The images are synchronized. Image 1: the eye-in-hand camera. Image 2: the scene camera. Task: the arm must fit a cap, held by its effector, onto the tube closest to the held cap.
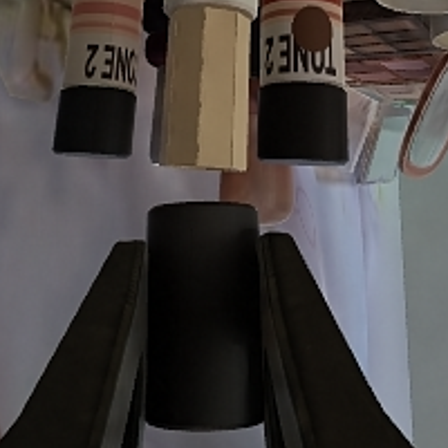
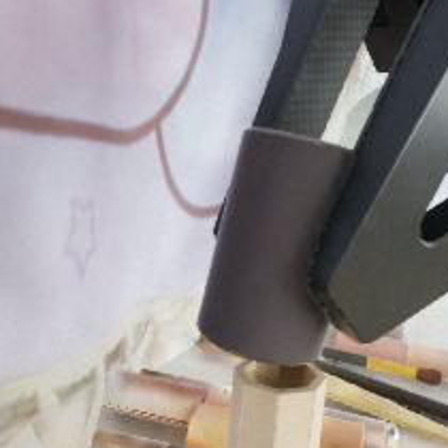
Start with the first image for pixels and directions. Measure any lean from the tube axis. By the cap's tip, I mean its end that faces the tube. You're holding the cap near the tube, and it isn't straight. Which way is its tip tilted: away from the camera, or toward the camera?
away

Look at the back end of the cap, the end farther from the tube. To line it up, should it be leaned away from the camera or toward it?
Away

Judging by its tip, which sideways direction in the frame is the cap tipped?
Left

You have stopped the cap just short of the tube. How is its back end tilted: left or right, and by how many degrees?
Right, 4°

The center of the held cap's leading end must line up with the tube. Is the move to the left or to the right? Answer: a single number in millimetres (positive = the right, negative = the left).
-0.3

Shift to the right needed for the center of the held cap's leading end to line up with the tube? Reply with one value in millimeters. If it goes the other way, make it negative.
-0.3

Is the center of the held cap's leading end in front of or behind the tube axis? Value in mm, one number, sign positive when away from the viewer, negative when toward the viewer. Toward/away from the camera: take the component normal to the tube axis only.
5.1

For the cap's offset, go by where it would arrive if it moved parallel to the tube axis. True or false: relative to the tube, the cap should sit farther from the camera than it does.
False
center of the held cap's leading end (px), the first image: (202, 208)
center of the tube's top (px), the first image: (202, 168)
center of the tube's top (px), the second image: (280, 372)
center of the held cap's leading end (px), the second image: (258, 339)
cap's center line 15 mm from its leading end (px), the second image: (284, 239)
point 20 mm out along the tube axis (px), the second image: (294, 243)
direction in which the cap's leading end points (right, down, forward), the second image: [-0.24, 0.97, 0.07]
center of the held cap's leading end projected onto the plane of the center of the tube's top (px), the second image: (254, 379)
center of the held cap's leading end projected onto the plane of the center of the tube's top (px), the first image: (204, 170)

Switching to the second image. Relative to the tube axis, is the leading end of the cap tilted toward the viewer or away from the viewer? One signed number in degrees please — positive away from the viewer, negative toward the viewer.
-2

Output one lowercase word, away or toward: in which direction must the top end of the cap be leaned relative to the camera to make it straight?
toward
